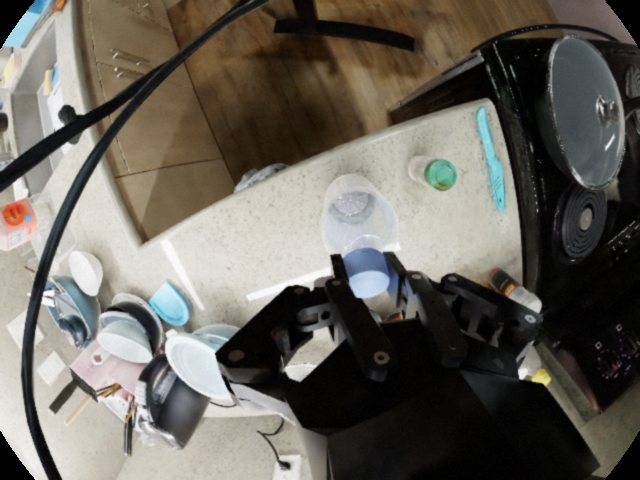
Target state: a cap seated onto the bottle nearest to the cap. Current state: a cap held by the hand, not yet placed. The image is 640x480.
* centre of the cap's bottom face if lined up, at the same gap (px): [371, 270]
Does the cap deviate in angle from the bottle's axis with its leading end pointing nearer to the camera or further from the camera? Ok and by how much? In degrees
nearer, 24°
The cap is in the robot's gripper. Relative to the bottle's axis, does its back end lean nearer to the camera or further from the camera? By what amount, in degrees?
further, 24°
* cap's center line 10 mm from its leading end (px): [365, 275]
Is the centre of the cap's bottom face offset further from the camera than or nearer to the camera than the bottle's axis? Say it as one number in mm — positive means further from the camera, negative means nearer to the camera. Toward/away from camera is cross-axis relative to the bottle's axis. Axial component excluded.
-7
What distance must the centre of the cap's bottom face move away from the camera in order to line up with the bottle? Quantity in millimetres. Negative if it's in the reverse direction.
7
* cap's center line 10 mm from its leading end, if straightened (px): [364, 270]
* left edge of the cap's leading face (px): [340, 268]
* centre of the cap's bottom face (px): [362, 263]
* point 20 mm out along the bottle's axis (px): [372, 273]
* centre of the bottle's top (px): [369, 261]
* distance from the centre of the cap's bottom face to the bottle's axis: 8 mm
